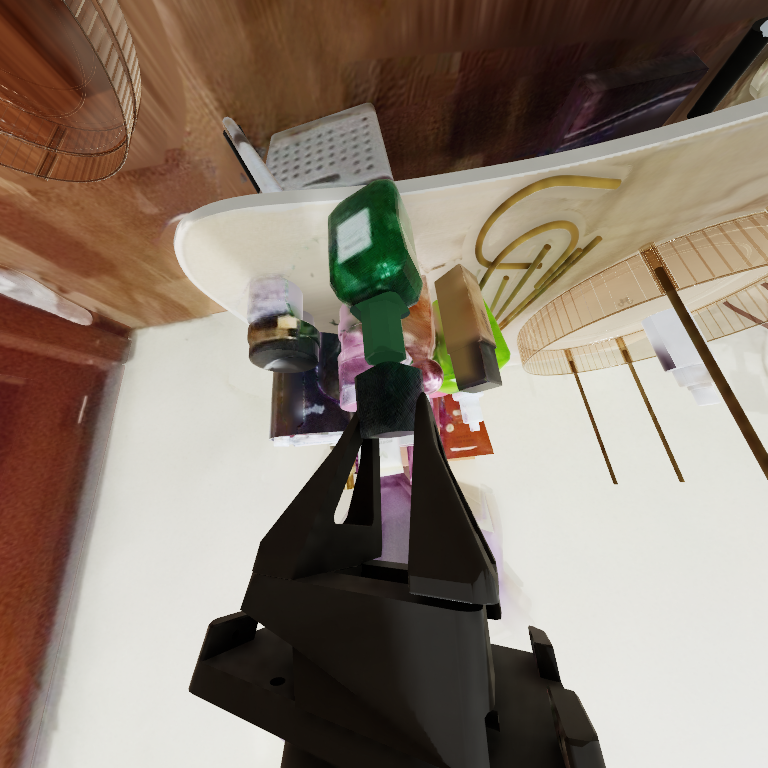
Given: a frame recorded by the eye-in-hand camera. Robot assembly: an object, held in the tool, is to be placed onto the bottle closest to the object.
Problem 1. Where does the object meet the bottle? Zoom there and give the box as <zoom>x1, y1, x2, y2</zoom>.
<zoom>310, 320, 470, 480</zoom>
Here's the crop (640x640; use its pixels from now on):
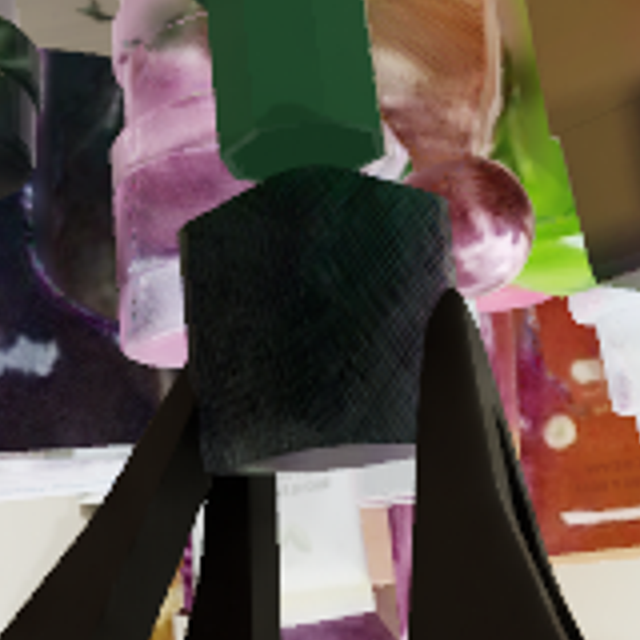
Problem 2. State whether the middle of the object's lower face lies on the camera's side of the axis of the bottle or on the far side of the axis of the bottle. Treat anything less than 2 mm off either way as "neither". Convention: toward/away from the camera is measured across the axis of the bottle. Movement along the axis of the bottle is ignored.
neither
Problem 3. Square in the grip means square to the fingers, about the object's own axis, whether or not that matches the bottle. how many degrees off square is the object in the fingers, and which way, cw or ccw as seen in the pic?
27° ccw
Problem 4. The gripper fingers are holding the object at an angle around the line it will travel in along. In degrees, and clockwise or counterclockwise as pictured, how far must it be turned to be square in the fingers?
27 degrees, clockwise
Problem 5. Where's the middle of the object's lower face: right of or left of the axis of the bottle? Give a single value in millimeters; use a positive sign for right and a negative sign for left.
0
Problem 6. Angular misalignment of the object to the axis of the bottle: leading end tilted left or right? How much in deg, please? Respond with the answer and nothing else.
1° right
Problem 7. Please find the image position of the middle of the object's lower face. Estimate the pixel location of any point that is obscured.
x=311, y=219
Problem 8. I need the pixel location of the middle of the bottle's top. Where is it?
x=304, y=155
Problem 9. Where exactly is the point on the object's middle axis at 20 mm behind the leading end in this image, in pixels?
x=326, y=365
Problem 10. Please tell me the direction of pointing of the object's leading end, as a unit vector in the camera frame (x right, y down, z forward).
[-0.09, -0.95, 0.30]
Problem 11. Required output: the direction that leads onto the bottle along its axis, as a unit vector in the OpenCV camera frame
[-0.10, -0.95, 0.29]
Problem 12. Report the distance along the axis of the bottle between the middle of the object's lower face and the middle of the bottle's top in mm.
9 mm
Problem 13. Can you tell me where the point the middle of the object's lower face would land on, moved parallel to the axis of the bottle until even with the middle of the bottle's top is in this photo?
x=304, y=155
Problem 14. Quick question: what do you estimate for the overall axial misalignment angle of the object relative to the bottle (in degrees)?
1
